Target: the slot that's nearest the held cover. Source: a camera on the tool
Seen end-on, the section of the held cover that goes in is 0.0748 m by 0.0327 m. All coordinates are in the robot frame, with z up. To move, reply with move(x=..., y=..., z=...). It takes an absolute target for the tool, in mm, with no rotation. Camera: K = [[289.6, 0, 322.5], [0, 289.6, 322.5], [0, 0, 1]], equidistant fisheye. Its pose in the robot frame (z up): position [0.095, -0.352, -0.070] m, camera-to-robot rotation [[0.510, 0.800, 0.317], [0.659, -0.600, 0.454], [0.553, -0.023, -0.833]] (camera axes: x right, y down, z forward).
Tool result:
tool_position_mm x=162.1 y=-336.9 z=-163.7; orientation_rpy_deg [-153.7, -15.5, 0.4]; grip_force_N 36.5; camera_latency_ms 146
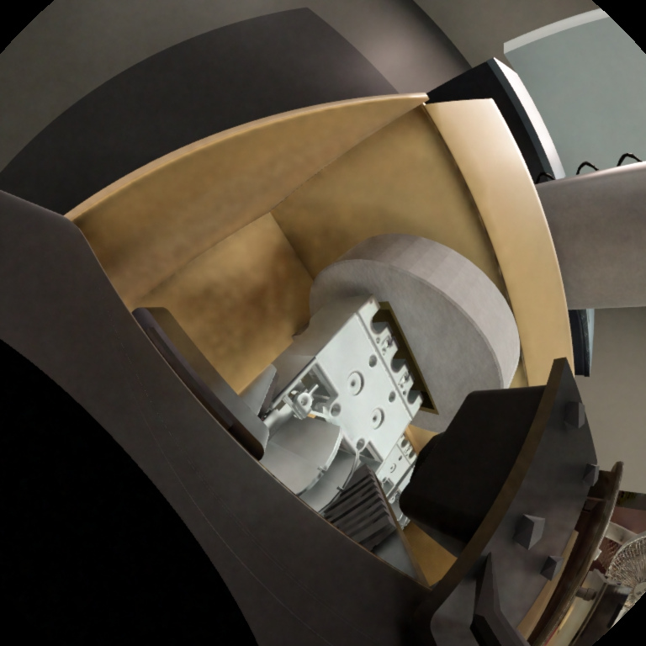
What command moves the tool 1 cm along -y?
move(x=162.1, y=-346.9, z=-163.7)
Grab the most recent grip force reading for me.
36.5 N
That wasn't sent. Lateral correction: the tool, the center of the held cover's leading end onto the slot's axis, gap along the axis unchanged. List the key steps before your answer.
Now at x=162.1 y=-336.9 z=-163.7
Move by x=11.9 y=0.0 z=1.0
x: 162.1 + 11.9 = 174.0
y: -336.9 + 0.0 = -336.9
z: -163.7 + 1.0 = -162.7
Answer: move(x=174.0, y=-336.9, z=-162.7)
